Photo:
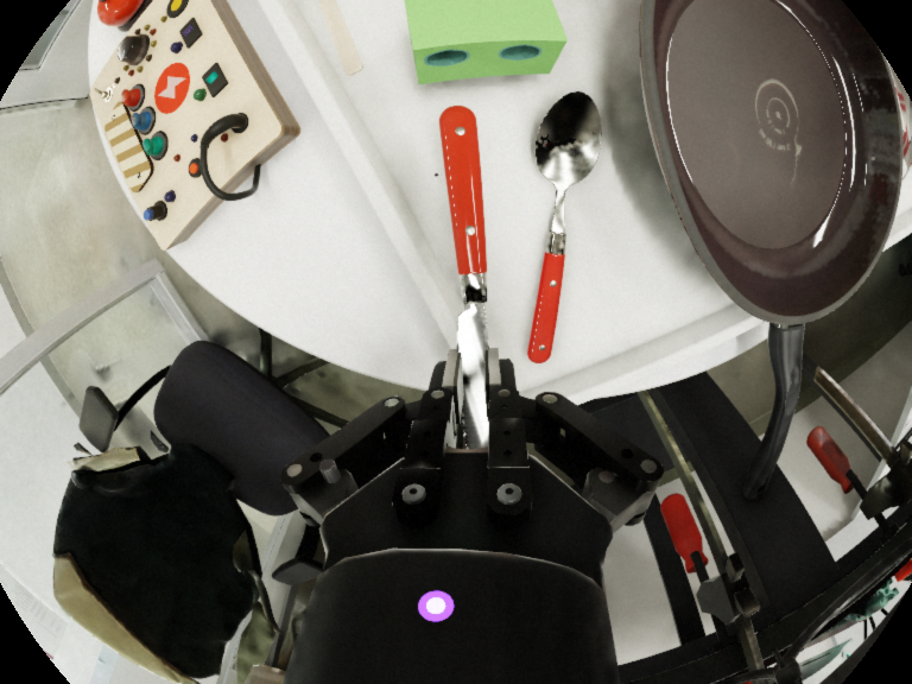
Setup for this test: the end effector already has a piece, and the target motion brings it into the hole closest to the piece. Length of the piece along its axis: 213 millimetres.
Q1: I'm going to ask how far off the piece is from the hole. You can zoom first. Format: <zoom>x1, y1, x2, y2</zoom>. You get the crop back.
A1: <zoom>260, 40, 530, 310</zoom>
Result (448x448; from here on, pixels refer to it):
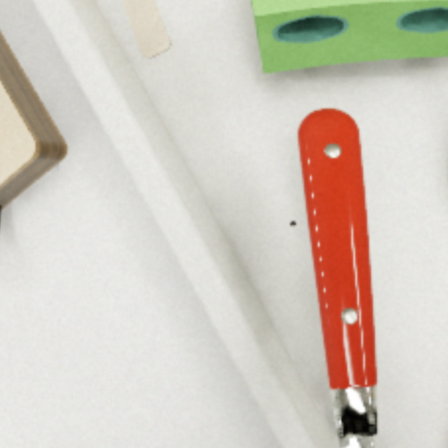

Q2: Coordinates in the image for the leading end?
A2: (325, 109)

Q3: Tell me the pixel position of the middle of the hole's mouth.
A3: (310, 29)

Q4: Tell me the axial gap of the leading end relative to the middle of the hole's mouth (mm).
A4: 24 mm

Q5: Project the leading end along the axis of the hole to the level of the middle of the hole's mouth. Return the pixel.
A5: (313, 49)

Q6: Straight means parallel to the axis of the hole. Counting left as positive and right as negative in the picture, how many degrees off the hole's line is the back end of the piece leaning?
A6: 4°

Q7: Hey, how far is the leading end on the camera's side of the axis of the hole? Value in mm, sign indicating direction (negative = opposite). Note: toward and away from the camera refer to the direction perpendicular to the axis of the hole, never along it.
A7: -12

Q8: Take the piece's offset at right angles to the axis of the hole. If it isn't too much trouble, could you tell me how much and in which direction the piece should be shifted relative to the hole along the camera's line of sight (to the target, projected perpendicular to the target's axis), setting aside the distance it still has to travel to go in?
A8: 12 mm toward the camera
